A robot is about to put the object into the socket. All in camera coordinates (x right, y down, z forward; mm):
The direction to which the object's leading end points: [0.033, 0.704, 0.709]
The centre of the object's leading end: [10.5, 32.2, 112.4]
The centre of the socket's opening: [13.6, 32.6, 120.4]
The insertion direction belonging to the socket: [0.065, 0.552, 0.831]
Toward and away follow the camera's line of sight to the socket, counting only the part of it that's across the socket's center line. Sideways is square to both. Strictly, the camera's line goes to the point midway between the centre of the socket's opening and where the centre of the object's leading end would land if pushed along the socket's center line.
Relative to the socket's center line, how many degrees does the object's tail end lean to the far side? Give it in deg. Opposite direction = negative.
+11.4
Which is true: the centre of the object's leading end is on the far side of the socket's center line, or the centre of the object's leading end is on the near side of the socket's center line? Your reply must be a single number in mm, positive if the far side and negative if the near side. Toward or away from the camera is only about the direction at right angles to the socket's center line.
-4.3
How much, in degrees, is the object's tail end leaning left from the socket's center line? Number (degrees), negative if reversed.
-0.4
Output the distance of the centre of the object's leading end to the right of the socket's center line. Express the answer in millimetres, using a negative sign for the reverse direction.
-2.1
